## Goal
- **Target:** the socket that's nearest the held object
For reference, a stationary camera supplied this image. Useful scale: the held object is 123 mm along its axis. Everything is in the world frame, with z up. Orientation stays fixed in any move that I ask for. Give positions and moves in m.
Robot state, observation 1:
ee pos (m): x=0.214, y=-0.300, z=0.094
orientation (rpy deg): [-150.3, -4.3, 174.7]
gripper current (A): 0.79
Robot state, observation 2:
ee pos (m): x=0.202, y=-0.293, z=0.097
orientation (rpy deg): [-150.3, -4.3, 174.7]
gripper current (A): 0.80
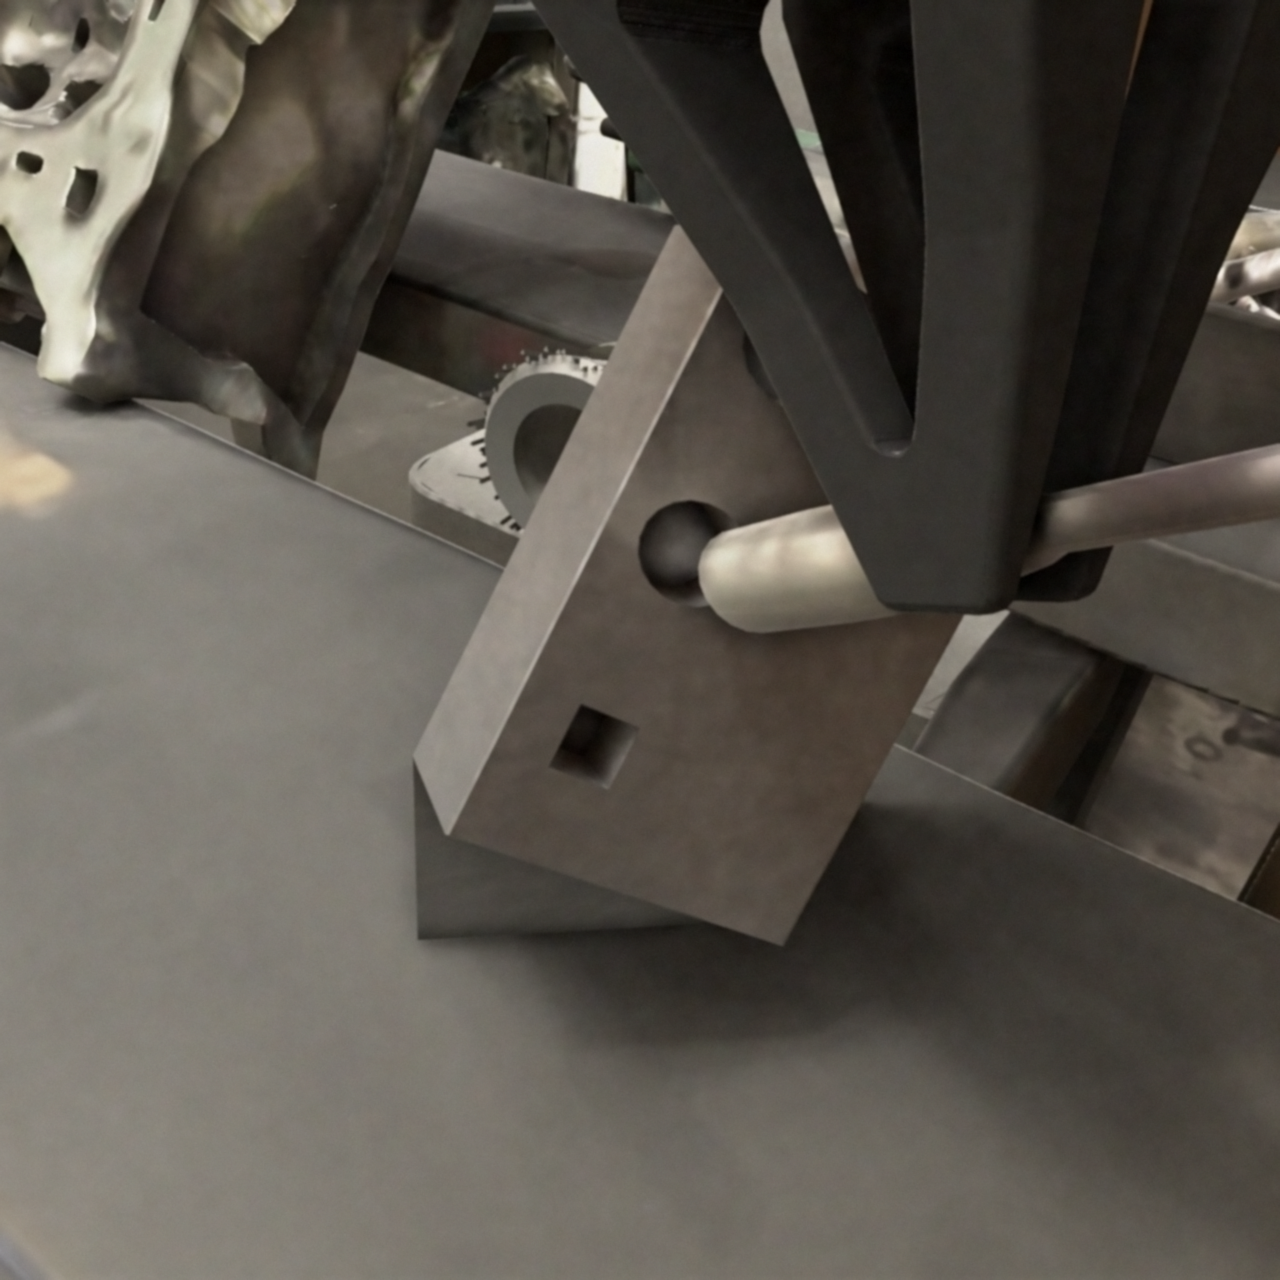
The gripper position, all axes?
x=0.202, y=-0.293, z=0.097

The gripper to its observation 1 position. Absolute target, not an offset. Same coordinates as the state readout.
x=0.214, y=-0.300, z=0.094

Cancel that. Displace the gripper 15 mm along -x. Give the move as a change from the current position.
x=-0.015, y=0.000, z=0.000
